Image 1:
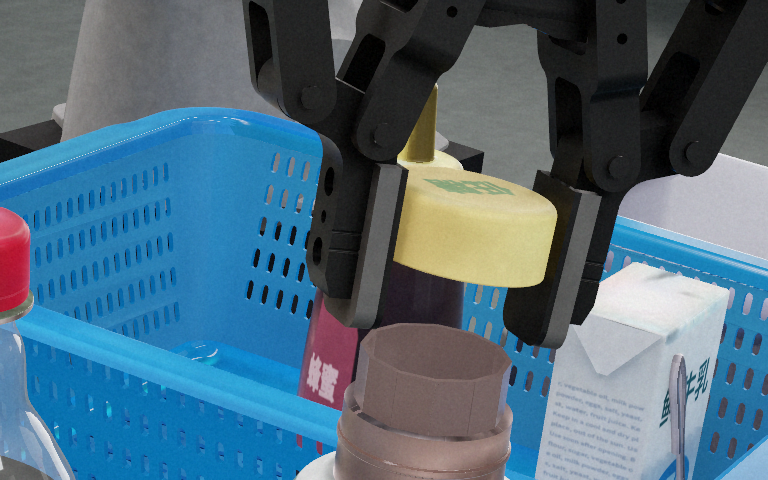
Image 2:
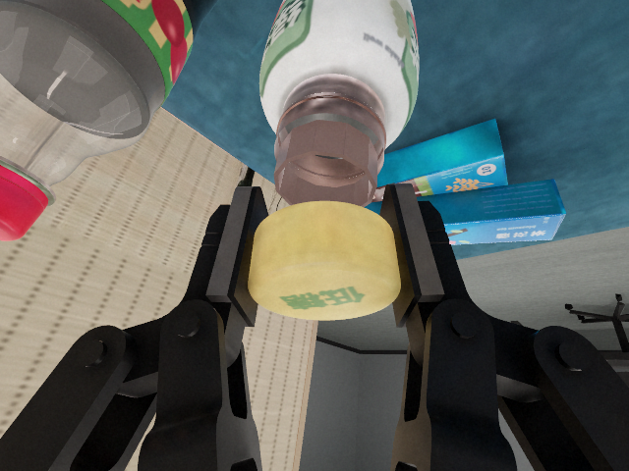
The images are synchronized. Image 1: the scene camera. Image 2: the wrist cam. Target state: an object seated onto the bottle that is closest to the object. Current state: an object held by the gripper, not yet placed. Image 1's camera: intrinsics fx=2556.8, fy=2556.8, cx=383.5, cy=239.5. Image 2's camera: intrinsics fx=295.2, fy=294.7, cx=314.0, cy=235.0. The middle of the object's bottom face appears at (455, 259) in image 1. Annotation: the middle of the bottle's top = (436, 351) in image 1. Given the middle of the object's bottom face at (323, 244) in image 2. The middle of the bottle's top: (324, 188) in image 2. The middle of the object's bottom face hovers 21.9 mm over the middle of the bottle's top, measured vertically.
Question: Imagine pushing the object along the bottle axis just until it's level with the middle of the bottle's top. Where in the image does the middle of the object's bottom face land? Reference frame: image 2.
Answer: (330, 185)
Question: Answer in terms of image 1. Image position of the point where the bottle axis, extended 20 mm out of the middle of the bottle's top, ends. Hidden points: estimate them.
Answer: (448, 270)
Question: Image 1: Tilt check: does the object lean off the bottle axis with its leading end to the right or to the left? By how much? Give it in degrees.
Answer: left, 4°
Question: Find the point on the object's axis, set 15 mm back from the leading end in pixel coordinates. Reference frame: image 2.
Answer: (323, 292)
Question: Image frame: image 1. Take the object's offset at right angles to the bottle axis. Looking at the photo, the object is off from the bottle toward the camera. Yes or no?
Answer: No
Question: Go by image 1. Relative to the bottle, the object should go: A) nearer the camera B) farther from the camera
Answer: A
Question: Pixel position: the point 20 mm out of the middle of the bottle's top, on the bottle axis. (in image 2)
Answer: (317, 241)
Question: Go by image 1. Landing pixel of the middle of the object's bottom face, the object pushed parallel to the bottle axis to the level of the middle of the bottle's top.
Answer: (442, 348)
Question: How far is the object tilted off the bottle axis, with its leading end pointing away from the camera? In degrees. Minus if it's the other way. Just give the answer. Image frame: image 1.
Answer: -7
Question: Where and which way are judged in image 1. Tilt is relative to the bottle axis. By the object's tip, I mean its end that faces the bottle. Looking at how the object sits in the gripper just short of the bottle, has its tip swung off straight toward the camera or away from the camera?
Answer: Its tip has swung 7° toward the camera.
